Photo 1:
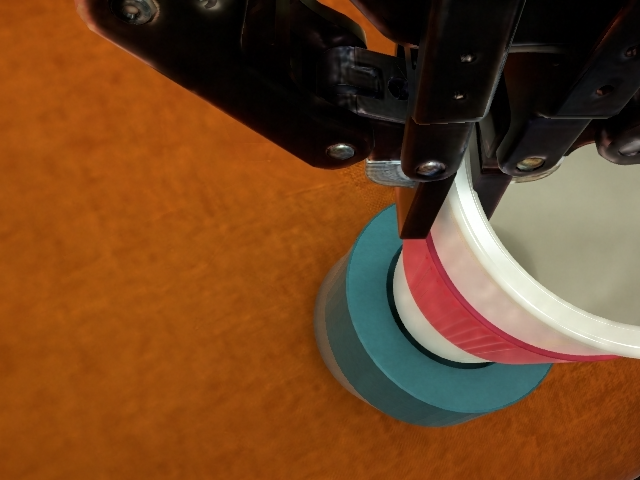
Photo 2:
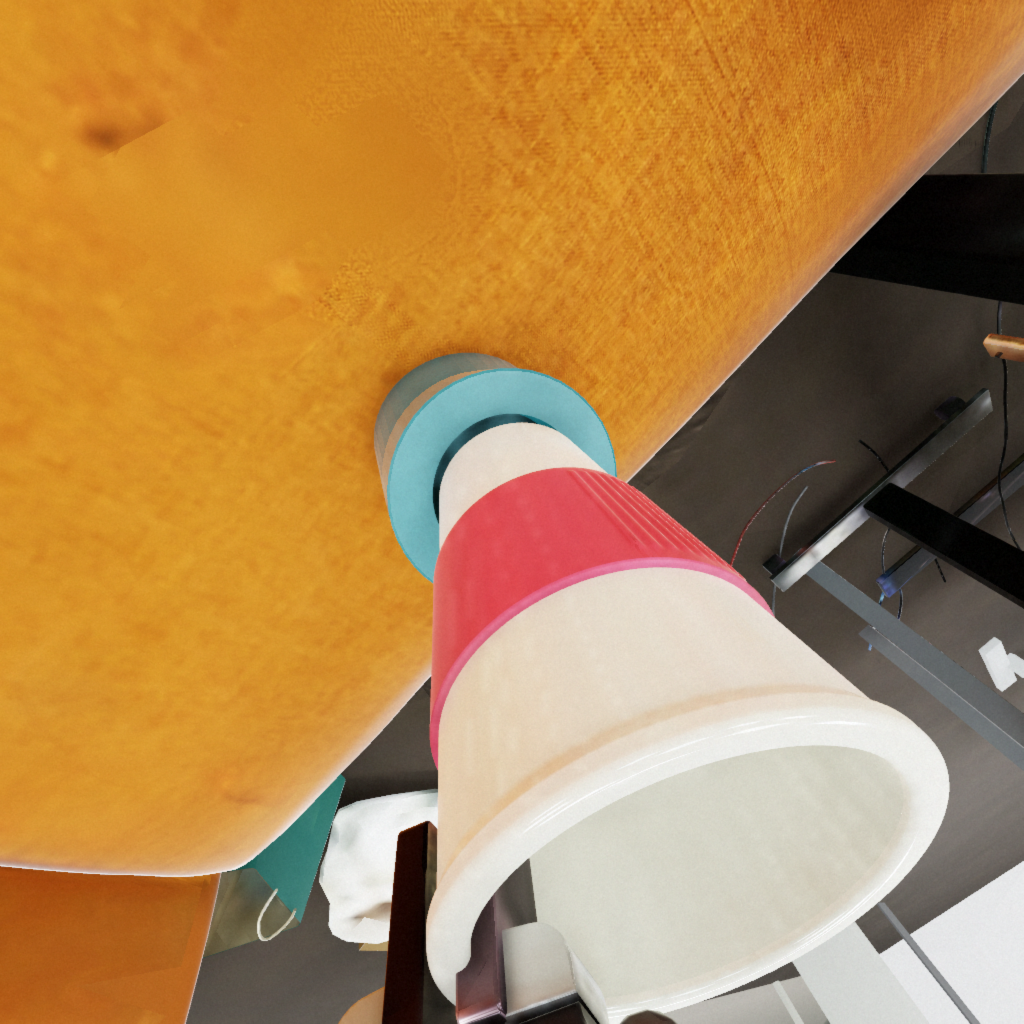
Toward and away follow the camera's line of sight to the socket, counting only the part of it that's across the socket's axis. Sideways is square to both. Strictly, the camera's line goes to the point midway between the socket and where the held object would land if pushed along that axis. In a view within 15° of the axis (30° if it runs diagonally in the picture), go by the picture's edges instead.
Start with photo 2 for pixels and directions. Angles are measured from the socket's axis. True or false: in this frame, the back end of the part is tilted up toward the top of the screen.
False
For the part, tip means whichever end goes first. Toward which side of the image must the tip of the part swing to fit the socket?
Left
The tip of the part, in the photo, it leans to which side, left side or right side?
right
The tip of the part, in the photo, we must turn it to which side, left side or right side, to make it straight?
left
